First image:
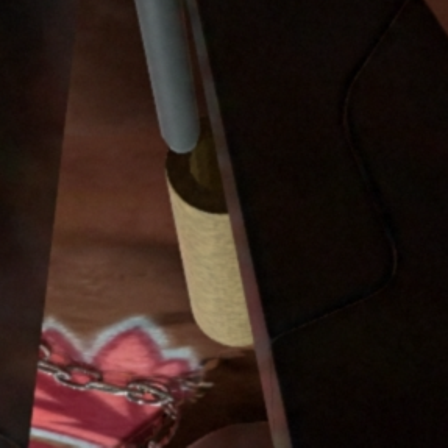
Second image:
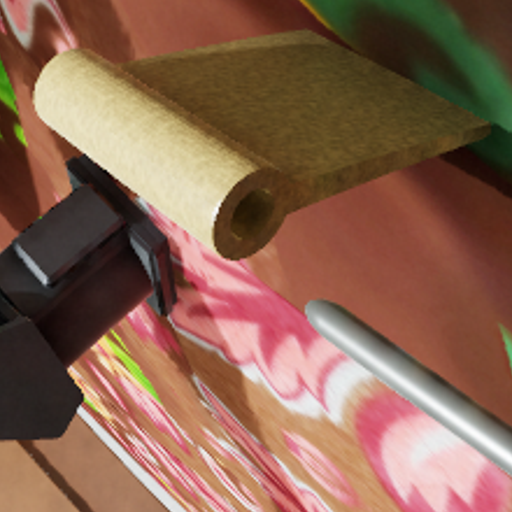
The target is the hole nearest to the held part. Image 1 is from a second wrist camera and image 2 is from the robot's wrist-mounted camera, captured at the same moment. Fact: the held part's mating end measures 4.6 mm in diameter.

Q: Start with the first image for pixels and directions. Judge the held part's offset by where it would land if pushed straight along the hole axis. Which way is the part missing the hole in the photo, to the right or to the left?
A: It's missing it to the left.

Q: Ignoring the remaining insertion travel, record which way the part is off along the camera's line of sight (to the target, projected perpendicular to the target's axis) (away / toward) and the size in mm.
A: Toward, 7.3 mm

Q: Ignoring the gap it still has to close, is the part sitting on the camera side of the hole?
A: Yes
